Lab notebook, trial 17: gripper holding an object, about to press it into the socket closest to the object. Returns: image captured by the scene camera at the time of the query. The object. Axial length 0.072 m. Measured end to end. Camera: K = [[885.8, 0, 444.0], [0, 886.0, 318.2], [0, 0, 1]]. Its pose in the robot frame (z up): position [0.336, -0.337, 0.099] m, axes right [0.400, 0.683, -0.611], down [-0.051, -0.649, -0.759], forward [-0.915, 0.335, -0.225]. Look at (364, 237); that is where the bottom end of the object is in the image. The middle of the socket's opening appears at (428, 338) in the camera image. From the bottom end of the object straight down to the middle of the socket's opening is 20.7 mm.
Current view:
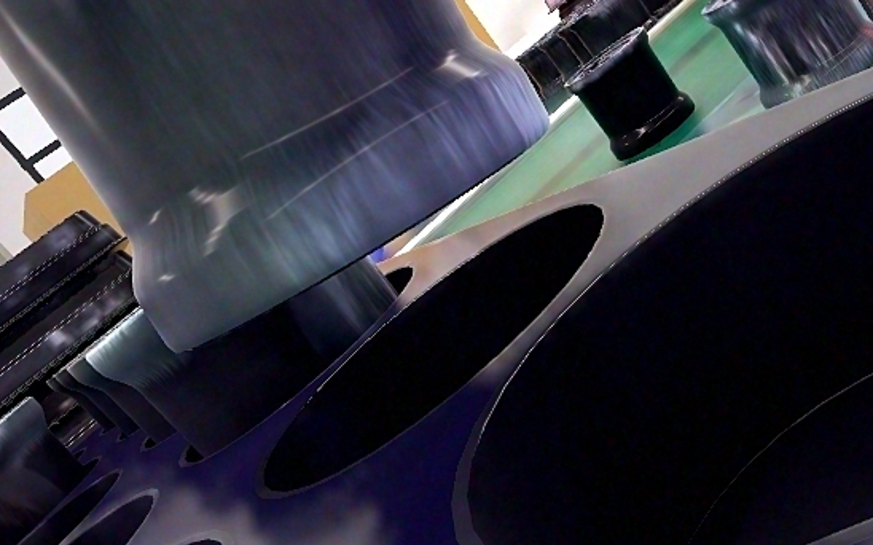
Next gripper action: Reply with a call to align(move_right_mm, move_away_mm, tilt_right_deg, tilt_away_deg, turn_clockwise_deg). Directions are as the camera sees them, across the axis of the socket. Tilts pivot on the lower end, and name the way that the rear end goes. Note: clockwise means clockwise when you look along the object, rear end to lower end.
align(-2.3, 3.3, -8, -2, 0)
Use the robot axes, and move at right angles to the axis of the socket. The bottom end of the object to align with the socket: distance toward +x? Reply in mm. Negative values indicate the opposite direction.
-3.8
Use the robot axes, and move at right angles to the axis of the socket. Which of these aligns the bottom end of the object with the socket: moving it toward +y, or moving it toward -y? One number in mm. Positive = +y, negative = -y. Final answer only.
-1.1
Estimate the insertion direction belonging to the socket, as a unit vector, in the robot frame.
[0.00, 0.00, -1.00]
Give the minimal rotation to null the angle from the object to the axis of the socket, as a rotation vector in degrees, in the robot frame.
[8, -1, 0]
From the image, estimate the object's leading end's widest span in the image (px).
443 px
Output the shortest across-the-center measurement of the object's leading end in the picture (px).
30 px
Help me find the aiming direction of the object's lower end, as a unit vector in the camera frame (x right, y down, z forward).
[0.51, 0.84, 0.19]
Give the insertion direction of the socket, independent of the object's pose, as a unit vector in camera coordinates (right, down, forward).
[0.61, 0.76, 0.22]
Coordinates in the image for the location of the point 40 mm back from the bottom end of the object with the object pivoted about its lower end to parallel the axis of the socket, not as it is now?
(199, 34)
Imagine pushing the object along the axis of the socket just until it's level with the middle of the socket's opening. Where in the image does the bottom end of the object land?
(441, 333)
